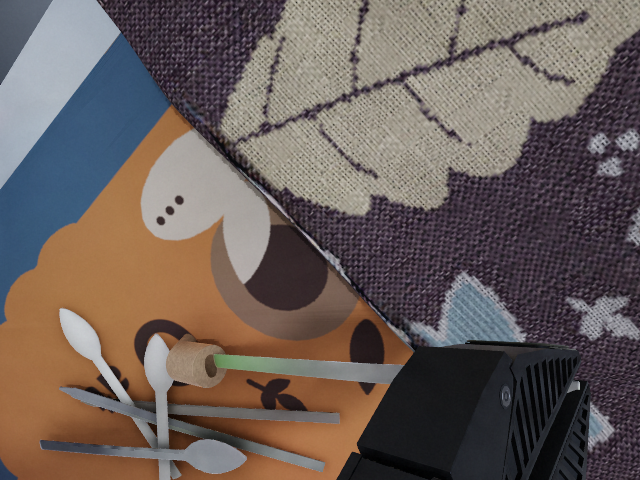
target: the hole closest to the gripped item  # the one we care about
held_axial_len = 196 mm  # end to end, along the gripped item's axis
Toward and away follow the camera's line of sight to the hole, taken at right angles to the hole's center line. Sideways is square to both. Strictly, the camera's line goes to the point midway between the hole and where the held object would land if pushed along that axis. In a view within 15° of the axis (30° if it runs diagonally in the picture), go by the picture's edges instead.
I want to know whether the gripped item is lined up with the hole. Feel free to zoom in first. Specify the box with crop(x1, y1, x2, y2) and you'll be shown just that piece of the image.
crop(180, 320, 280, 420)
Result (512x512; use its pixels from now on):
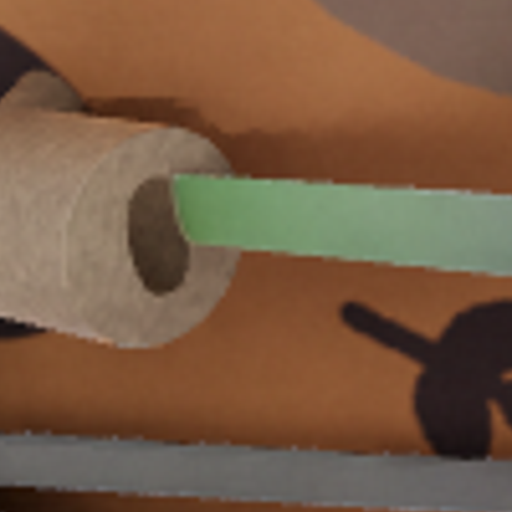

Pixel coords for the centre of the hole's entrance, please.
[158, 236]

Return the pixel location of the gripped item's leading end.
[183, 208]

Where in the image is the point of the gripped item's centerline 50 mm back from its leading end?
[452, 227]

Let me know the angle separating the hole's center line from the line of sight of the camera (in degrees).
35°

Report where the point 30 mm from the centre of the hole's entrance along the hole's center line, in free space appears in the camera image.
[311, 264]

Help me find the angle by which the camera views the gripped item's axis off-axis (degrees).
33°

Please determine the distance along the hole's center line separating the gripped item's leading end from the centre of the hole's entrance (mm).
7 mm

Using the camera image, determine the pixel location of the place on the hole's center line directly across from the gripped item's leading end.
[189, 242]

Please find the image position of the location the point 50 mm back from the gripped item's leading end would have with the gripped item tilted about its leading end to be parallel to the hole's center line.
[461, 255]

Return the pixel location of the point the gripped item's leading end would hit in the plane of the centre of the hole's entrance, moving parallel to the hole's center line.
[151, 203]

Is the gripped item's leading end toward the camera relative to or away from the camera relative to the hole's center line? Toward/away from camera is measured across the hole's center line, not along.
toward

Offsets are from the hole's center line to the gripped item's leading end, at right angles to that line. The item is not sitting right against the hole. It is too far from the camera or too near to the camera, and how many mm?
Too near to the camera, by 2 mm.

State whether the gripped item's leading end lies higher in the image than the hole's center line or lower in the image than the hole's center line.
higher

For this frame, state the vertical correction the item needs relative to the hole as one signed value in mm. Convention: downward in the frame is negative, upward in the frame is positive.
-4 mm

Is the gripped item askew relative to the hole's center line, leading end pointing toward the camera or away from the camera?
away

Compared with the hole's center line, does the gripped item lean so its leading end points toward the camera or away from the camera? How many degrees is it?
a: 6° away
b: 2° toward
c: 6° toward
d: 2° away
d

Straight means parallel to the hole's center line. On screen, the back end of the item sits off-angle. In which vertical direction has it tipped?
Up
